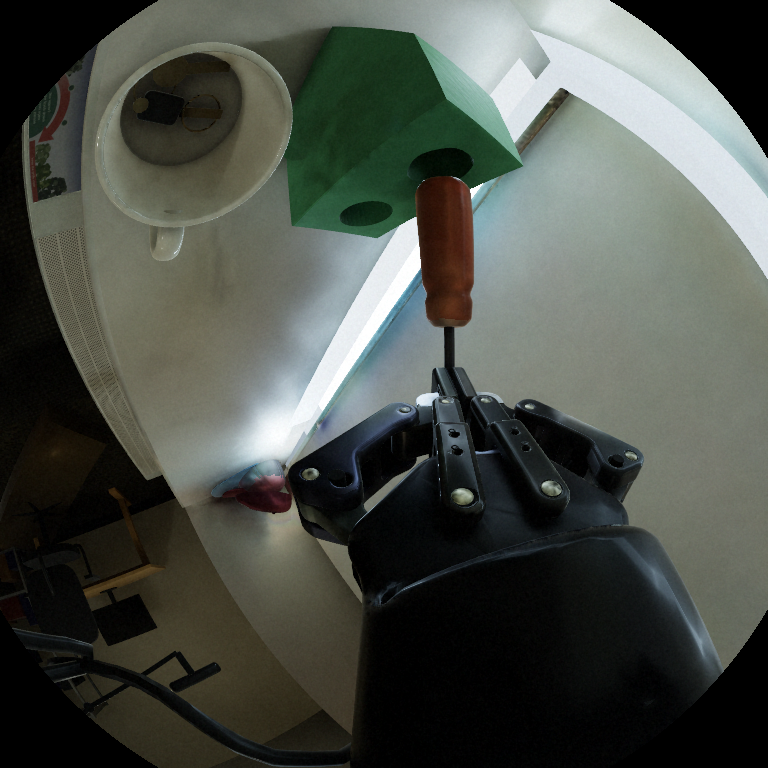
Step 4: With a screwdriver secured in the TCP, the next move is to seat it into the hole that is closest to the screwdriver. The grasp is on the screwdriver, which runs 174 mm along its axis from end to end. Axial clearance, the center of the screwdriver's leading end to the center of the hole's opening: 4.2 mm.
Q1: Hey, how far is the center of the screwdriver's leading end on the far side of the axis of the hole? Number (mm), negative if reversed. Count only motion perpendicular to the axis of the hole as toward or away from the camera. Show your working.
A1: Leading end at (442, 187), hole at (440, 167)
Gap along the axis ≈ 4.2 mm
Pushed straight in, it lands at (440, 181)
Its miss has a component of 13.8 px away from the camera
Scale that way ≈ 0.87 px/mm
Offset = 13.8 / 0.87 = 15.9 mm
Answer: +15.9
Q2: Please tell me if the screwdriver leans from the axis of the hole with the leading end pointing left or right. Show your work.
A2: Leading end at (442, 187)
50 mm back along its center line: (447, 263)
If it were straight, that would be at (461, 261)
The difference has a component of 13.8 px left
At about 1.76 px/mm, that's 13.8 / 1.76 = 7.8 mm
Its rear end leans asin(7.8 / 50) = 9° that way, so its leading end points right
Answer: Right
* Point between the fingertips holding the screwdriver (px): (448, 383)
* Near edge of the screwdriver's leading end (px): (438, 174)
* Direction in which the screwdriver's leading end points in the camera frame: [-0.01, -0.99, -0.11]
